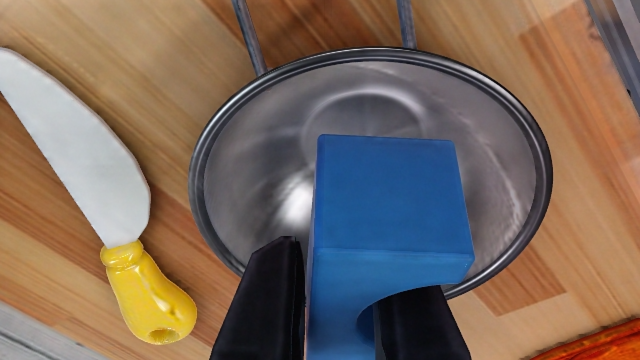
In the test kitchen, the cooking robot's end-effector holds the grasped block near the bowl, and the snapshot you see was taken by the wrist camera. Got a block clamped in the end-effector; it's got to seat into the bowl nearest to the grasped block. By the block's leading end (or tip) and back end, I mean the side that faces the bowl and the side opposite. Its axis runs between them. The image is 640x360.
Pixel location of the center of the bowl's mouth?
(367, 210)

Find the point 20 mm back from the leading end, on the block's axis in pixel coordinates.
(373, 282)

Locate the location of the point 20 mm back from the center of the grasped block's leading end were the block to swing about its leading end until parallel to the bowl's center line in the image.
(373, 274)

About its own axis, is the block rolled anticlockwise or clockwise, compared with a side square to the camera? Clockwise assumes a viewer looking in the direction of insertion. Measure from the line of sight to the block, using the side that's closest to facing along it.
clockwise

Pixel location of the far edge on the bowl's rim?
(372, 308)

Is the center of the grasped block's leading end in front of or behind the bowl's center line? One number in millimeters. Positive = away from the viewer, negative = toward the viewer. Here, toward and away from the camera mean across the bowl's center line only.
-6

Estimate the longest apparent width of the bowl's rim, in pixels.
341

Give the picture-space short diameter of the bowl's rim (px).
244

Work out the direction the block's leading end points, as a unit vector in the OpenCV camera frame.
[0.02, -0.79, 0.61]

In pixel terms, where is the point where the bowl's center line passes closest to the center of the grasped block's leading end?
(368, 226)

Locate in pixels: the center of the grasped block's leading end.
(370, 211)

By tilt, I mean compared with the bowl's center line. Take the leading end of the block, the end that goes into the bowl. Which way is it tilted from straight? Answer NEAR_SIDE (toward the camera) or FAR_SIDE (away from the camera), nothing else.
NEAR_SIDE

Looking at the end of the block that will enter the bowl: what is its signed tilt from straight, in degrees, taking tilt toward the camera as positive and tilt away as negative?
10.5°

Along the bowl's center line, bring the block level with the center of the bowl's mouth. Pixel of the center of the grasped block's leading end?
(369, 195)

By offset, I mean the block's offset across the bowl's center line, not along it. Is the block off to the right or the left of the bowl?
It's off to the right.

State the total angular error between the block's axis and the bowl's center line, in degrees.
10.5

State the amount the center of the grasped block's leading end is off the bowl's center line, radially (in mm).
6
